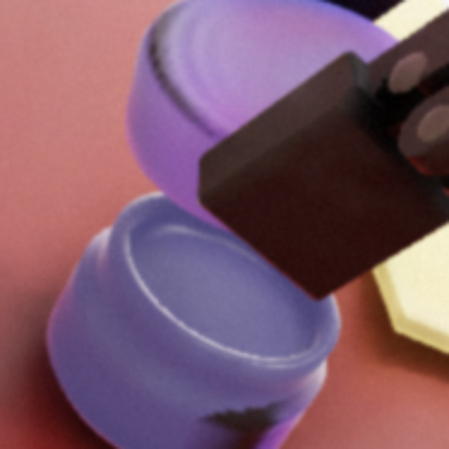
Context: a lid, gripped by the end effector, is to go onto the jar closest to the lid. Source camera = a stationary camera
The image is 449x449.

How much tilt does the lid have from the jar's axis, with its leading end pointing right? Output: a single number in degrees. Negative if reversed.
11
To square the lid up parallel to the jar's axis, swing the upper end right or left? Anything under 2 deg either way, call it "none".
Right
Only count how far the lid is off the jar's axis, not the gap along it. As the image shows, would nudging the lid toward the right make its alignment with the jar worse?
No
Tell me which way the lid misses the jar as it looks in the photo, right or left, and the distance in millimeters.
Left, 3.6 millimeters
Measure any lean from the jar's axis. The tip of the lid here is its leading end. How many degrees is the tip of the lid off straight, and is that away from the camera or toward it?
10°, away from the camera
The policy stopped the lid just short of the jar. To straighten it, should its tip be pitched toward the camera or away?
Its tip should be pitched toward the camera.
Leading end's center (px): (274, 142)
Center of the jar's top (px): (230, 275)
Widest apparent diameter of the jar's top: 253 px
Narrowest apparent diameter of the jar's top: 141 px
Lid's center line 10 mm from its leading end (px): (295, 73)
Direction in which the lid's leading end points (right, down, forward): [-0.24, 0.77, 0.59]
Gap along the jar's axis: 19.4 mm
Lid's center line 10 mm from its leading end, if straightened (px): (314, 74)
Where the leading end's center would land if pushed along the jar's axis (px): (203, 263)
